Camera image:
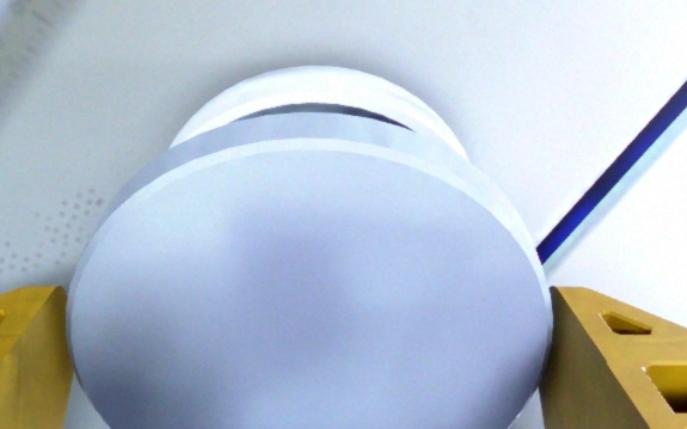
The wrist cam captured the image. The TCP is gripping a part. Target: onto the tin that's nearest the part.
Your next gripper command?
Swing the part's rear end 10 deg closer to the camera, pivoting on its leading end. Shift the part 3.2 mm farther from the camera. Then slide it straight on.
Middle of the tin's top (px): (316, 272)
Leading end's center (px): (313, 318)
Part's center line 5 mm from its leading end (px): (313, 341)
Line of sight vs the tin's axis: 27 deg
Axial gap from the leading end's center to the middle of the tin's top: 21.3 mm
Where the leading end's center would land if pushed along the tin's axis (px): (316, 256)
